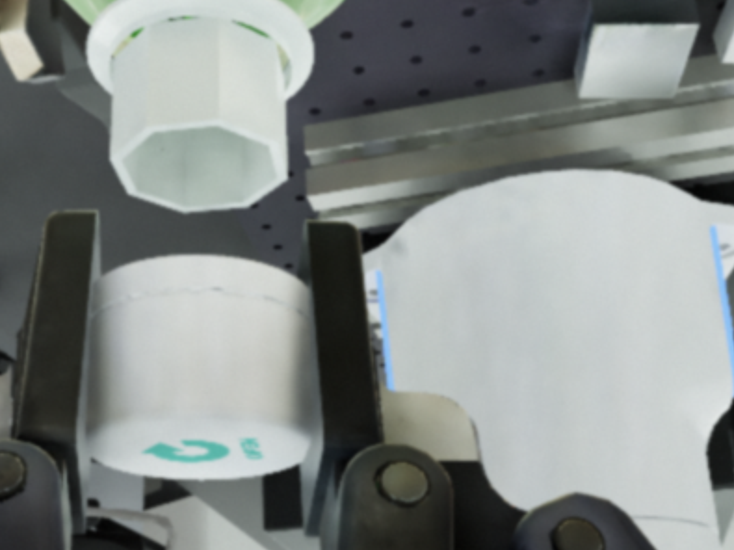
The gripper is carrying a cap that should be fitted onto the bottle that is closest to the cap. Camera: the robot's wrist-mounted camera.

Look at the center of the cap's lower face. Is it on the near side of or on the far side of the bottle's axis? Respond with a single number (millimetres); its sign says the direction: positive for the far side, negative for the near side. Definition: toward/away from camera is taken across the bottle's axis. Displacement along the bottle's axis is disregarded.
2.4
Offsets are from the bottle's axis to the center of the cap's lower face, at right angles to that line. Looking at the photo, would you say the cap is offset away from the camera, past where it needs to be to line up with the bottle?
Yes
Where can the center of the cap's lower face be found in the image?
[201, 300]
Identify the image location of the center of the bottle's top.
[200, 169]
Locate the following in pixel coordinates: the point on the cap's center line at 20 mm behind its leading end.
[199, 447]
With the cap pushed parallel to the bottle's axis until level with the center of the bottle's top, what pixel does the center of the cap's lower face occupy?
[201, 178]
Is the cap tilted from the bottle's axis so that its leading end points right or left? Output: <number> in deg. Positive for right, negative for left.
1
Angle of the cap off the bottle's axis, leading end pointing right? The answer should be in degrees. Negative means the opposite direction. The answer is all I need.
1
